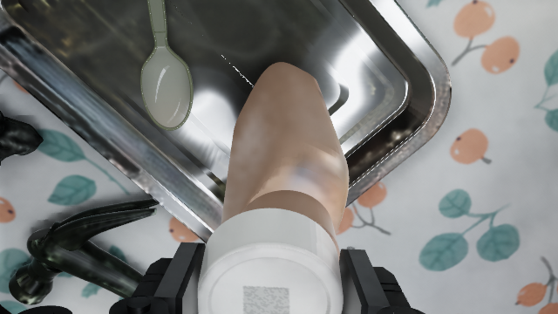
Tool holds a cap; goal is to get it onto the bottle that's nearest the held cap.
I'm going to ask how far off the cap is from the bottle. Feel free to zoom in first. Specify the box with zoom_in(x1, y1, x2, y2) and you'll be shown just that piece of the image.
zoom_in(170, 54, 430, 314)
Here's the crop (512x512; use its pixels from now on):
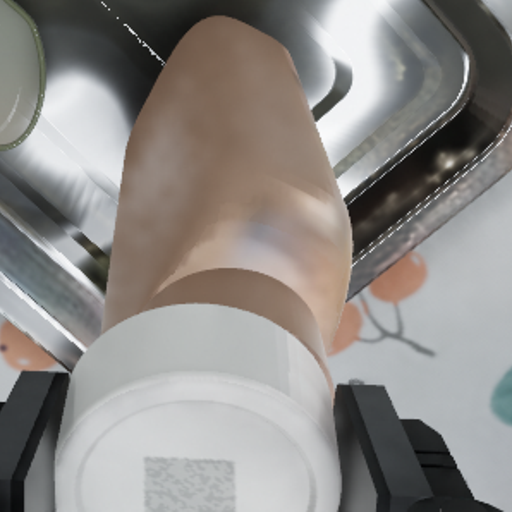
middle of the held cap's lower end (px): [198, 415]
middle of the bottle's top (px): [230, 410]
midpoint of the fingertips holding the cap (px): [200, 453]
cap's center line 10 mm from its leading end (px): [196, 458]
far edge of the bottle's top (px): [234, 496]
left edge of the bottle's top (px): [123, 416]
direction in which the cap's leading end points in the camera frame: [0.00, -0.45, 0.89]
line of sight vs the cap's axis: 39 degrees
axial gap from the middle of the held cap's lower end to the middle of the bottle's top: 16 mm
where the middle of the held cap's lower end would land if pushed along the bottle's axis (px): [196, 358]
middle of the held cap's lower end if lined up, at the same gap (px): [235, 470]
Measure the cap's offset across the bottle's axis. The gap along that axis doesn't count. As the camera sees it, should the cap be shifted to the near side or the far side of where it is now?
the far side
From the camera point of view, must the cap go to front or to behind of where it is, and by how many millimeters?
To behind, 11 mm
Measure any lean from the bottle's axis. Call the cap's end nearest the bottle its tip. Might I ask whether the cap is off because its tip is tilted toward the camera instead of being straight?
Yes
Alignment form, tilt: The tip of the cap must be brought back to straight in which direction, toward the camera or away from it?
The tip must be brought back 4° away from the camera.
